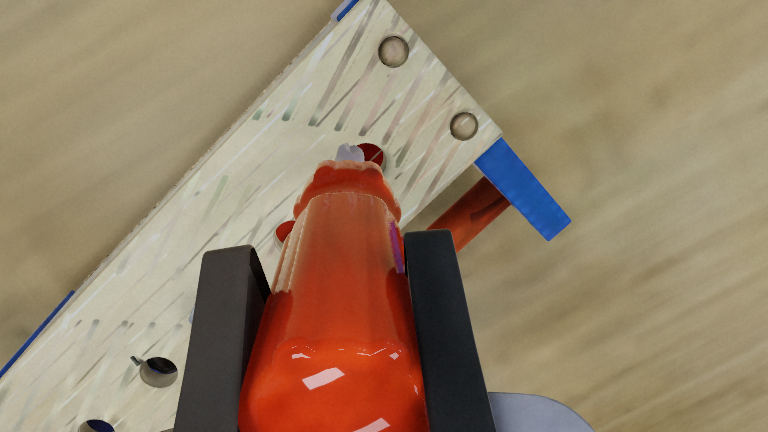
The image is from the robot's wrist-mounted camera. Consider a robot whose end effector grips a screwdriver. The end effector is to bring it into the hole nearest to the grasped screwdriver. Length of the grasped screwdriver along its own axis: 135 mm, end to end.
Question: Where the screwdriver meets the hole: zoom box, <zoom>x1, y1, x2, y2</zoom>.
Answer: <zoom>250, 50, 400, 200</zoom>
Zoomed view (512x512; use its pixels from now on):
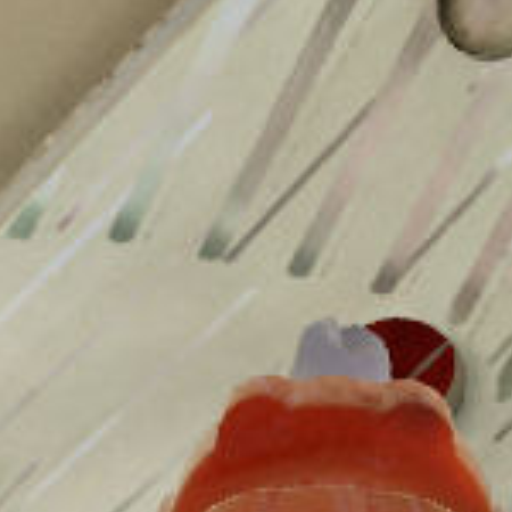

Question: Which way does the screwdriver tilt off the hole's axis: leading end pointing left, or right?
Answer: Right

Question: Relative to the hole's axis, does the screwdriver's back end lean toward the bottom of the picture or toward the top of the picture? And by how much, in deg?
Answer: 1° down

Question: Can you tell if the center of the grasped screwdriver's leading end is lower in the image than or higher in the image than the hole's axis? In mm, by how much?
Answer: 8 mm higher
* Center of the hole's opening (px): [396, 384]
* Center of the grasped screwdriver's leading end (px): [337, 340]
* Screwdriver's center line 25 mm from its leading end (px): [337, 410]
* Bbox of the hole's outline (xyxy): [328, 318, 464, 449]
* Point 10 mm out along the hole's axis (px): [404, 409]
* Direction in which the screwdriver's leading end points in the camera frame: [-0.06, -0.36, 0.93]
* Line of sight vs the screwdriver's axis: 14°
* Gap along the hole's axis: 12 mm
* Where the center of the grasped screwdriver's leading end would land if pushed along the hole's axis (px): [331, 313]
